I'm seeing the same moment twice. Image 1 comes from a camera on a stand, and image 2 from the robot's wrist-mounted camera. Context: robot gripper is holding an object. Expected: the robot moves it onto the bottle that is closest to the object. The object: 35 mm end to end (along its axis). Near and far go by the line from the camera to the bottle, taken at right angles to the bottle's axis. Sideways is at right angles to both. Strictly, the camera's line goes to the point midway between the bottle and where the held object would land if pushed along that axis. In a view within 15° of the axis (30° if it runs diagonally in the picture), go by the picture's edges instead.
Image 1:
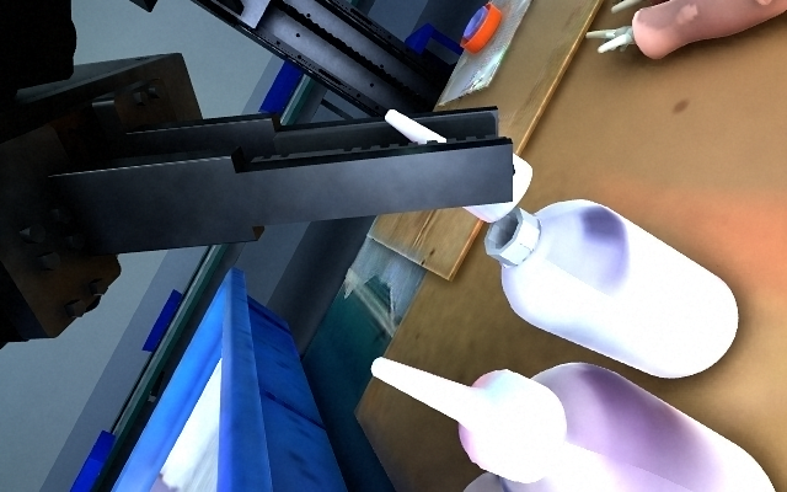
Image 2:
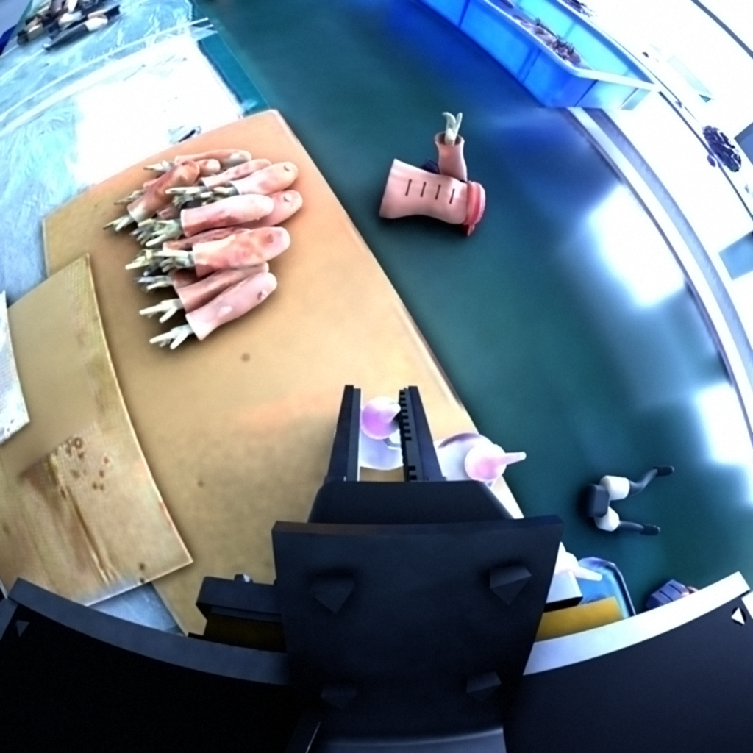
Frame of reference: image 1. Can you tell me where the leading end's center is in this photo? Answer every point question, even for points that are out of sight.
(508, 194)
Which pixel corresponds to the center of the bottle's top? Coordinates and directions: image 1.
(502, 230)
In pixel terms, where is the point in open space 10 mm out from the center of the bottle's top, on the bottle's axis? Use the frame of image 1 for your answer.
(468, 210)
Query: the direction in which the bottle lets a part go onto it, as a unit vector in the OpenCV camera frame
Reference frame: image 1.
[0.82, 0.44, 0.36]
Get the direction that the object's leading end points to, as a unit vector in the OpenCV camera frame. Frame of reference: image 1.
[0.82, 0.46, 0.35]
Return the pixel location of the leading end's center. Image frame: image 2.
(378, 419)
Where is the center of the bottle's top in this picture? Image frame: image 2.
(398, 432)
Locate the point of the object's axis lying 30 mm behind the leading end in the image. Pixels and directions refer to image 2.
(392, 409)
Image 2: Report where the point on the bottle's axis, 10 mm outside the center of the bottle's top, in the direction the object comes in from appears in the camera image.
(403, 431)
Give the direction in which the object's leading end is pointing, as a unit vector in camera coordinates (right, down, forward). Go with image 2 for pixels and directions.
[-0.16, 0.23, 0.96]
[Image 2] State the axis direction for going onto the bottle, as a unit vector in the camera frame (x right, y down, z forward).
[-0.17, 0.21, 0.96]
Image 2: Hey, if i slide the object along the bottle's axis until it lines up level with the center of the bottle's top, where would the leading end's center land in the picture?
(378, 419)
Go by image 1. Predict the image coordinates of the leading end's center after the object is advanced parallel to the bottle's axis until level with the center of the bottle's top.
(509, 194)
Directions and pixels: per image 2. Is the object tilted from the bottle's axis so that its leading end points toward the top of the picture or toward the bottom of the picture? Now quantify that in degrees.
down, 1°
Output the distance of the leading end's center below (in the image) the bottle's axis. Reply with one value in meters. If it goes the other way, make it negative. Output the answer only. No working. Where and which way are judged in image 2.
-0.005
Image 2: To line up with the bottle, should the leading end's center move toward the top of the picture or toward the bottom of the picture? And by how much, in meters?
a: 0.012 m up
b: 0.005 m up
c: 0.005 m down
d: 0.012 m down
c
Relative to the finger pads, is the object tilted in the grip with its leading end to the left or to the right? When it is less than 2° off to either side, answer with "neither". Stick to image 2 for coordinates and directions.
left
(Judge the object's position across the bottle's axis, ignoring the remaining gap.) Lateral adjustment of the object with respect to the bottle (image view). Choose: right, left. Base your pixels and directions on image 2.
Right
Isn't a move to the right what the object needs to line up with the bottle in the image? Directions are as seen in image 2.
Yes
